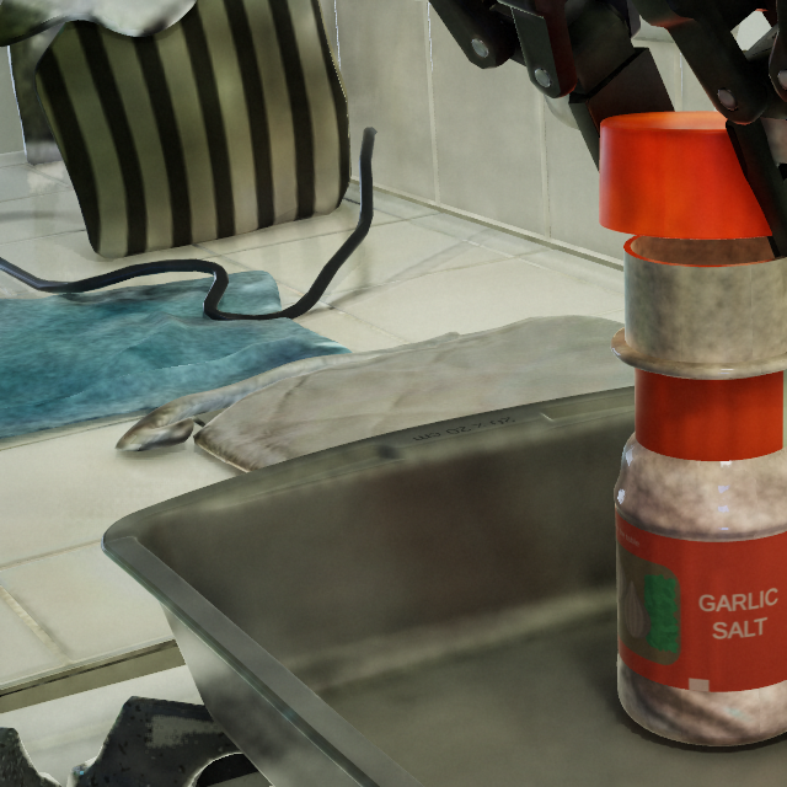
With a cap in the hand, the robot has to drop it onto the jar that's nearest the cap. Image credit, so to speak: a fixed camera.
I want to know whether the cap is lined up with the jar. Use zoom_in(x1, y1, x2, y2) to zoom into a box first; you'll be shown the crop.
zoom_in(437, 30, 787, 380)
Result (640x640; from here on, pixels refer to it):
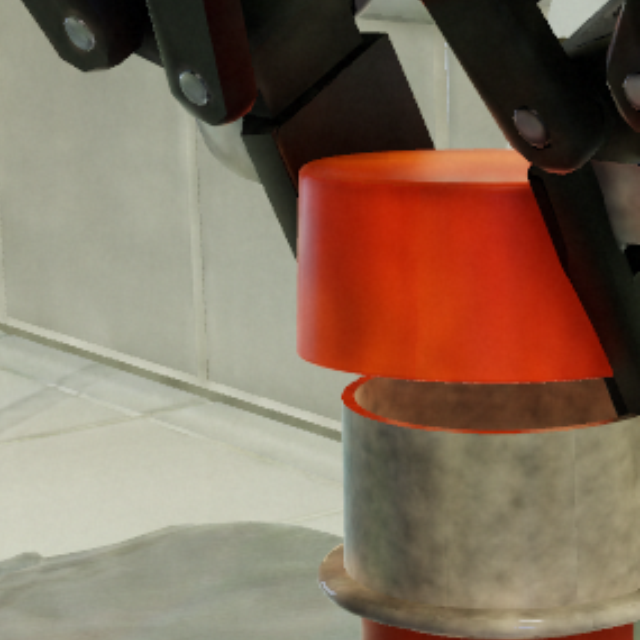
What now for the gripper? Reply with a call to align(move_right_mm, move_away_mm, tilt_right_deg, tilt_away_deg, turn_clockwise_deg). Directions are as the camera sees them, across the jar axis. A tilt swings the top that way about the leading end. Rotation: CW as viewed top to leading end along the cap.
align(2.8, -3.6, -3, -5, 0)
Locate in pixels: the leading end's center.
(480, 355)
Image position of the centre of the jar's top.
(505, 390)
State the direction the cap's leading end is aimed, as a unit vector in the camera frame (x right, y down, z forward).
[0.01, 0.97, 0.23]
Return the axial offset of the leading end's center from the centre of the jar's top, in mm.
3.4 mm
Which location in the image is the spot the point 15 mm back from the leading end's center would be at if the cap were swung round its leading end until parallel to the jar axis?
(477, 230)
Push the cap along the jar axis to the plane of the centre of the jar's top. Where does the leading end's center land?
(480, 383)
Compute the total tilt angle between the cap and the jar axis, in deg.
6°
